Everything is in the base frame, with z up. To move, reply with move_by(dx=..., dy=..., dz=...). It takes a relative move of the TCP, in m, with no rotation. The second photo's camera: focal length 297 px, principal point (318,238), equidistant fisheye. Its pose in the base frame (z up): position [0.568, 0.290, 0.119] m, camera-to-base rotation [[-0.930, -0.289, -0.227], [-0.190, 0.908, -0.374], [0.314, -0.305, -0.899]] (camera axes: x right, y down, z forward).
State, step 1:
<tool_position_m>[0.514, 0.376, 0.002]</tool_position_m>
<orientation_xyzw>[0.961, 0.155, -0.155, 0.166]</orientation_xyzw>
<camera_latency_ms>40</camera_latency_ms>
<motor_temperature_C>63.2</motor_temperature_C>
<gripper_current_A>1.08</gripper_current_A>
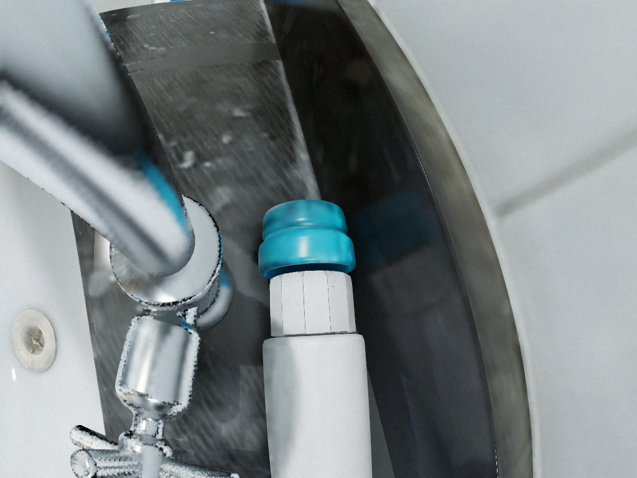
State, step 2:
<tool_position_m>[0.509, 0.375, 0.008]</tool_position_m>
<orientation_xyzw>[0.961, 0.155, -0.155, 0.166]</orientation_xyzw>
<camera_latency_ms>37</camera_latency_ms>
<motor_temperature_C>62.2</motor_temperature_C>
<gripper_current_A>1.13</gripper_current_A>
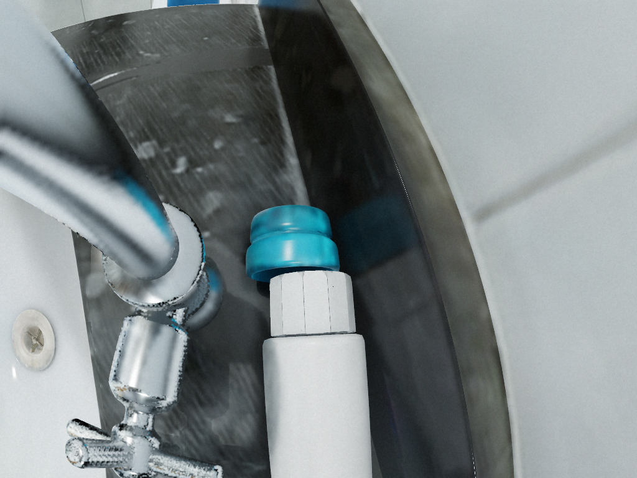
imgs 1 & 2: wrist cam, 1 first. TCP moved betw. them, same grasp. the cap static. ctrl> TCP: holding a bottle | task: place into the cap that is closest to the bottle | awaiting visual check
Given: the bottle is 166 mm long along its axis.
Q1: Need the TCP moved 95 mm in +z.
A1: move_by(dx=0.000, dy=0.000, dz=0.095)

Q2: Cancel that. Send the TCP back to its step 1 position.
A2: move_by(dx=0.005, dy=0.001, dz=-0.006)
